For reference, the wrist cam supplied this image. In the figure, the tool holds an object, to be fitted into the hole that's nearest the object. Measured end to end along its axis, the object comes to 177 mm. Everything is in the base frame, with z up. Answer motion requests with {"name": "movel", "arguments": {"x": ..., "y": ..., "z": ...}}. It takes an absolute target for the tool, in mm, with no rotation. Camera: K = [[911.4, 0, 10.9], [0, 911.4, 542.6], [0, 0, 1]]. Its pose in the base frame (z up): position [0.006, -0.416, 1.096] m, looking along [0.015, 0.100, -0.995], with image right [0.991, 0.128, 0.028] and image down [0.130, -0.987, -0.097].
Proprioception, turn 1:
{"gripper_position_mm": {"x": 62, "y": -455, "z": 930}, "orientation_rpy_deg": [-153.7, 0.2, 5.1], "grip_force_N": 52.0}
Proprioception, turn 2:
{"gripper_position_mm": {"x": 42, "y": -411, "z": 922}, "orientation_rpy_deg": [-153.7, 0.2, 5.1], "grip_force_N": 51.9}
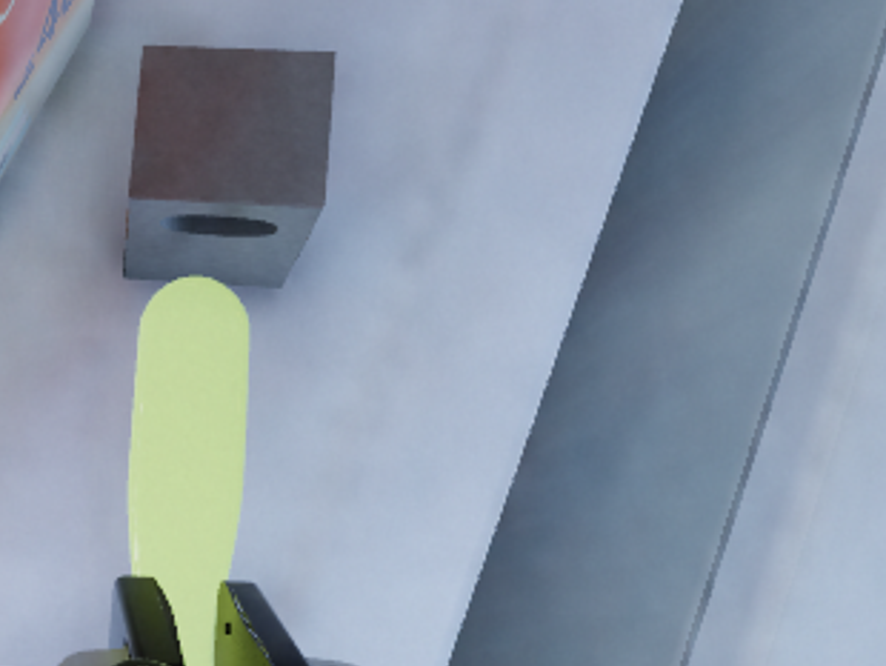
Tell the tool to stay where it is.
{"name": "movel", "arguments": {"x": 42, "y": -411, "z": 922}}
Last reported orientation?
[-153.7, 0.2, 5.1]
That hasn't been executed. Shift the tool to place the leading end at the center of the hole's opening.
{"name": "movel", "arguments": {"x": 45, "y": -401, "z": 924}}
